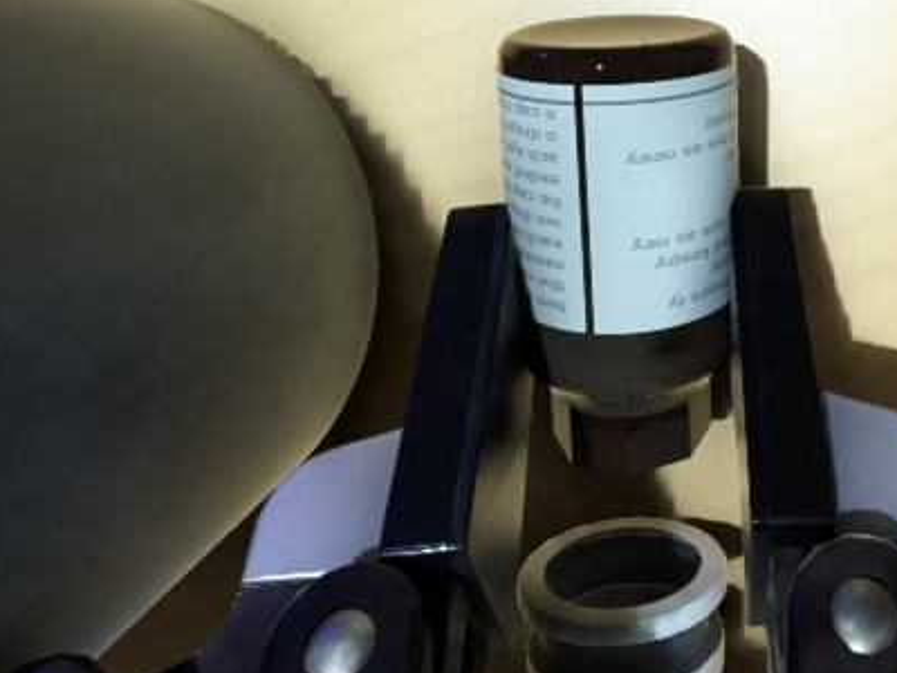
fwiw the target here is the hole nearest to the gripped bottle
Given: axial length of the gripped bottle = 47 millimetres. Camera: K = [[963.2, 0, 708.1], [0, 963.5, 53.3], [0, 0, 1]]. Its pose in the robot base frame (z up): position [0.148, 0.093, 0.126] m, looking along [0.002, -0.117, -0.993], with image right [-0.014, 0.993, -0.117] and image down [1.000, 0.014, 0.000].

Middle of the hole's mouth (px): (623, 564)
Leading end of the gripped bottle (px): (632, 428)
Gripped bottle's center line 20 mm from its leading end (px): (625, 267)
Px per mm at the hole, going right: 8.5
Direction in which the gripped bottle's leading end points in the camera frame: [0.03, 0.98, 0.18]
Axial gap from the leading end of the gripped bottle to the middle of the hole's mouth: 0.0170 m
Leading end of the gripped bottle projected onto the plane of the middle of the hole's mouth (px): (639, 575)
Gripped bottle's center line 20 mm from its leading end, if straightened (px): (625, 257)

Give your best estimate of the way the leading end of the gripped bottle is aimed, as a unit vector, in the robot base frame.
[0.98, 0.02, -0.18]

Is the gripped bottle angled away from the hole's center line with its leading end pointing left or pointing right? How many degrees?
0°

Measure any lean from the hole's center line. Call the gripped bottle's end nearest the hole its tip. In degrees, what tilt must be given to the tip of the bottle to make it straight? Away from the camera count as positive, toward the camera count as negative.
-11°

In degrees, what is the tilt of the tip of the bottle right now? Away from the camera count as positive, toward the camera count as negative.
+11°

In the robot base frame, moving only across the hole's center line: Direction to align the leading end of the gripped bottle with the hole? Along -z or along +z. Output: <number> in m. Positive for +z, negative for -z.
-0.0023

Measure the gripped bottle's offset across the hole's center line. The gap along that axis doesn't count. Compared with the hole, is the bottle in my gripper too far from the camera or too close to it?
It's too close to the camera.

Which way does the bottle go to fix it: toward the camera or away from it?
Away from the camera, 2.7 mm.

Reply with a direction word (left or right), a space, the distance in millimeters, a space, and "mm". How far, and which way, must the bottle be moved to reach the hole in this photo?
left 1.8 mm

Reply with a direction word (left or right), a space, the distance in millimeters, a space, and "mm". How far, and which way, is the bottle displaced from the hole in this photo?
right 1.8 mm
